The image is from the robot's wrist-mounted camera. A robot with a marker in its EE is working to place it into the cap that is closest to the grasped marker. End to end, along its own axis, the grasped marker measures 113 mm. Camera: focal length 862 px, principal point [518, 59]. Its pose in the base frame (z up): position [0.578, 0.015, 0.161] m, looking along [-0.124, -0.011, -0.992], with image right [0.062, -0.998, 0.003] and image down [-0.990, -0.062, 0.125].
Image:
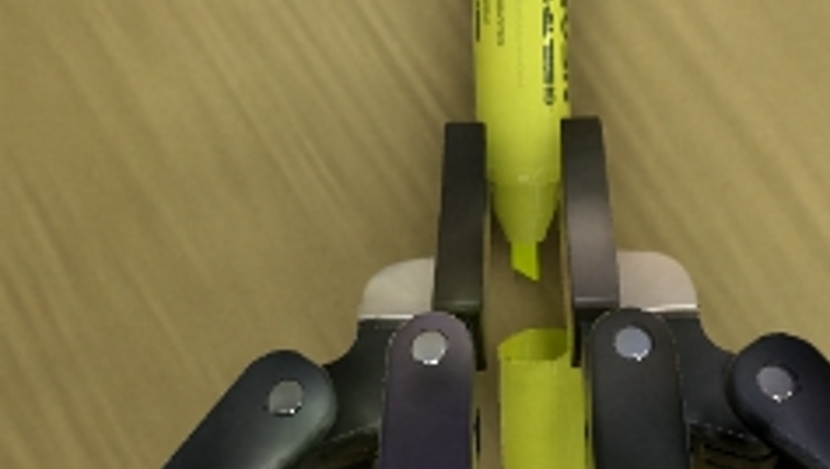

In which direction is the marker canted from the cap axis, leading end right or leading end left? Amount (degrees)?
Left, 6 degrees
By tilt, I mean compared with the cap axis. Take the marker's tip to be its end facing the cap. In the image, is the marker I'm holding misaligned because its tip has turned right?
No
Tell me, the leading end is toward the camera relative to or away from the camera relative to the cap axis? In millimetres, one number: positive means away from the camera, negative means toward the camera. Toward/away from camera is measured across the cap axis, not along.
2
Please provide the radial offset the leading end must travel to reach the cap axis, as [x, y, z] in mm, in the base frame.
[0.0, 0.3, 1.7]
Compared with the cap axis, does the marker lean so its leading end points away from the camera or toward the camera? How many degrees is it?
0 degrees
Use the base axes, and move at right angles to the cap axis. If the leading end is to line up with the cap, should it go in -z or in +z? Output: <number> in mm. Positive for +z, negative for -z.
2
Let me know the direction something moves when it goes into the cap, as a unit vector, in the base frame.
[-0.98, -0.18, 0.00]
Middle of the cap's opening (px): [538, 345]
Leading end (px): [531, 278]
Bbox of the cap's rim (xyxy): [503, 329, 572, 362]
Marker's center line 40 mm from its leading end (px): [526, 64]
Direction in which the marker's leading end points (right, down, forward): [0.02, 0.99, 0.12]
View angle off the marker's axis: 69 degrees
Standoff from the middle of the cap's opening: 12 mm
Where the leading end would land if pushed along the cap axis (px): [539, 341]
